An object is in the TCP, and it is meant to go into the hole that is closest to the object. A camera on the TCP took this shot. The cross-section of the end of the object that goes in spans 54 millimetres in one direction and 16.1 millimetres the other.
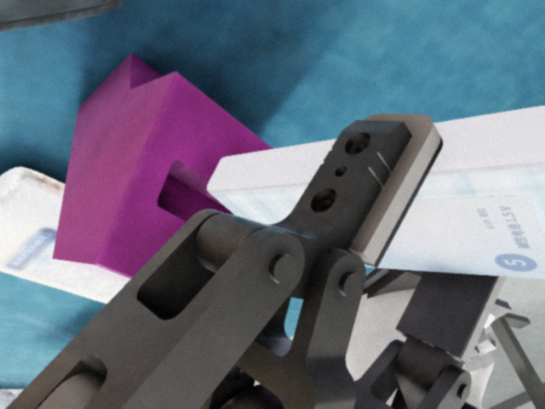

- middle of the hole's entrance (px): [219, 212]
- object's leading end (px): [256, 212]
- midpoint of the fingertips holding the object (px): [441, 202]
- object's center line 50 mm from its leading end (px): [365, 210]
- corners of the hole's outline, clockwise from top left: [173, 157], [269, 218], [257, 259], [155, 204]
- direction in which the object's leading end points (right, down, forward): [-0.73, 0.03, 0.68]
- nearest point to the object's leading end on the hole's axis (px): [249, 211]
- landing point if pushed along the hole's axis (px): [225, 213]
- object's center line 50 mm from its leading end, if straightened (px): [364, 210]
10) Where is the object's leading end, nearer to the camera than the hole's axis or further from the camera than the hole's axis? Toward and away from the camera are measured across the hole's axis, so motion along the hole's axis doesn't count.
further
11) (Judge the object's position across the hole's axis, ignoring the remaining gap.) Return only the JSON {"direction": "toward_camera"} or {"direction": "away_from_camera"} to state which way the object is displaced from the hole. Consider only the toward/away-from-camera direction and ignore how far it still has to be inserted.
{"direction": "away_from_camera"}
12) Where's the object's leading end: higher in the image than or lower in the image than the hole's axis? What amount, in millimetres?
lower, 0.5 mm
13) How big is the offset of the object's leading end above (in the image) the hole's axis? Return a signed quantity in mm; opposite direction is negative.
-0.5
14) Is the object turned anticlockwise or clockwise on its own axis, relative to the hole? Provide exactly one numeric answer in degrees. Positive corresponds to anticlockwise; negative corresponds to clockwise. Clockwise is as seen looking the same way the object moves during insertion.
-9
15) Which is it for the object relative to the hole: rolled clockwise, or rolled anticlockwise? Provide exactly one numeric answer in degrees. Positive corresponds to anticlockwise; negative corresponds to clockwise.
-9
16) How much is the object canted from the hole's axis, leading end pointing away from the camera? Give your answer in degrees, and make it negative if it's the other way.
-1
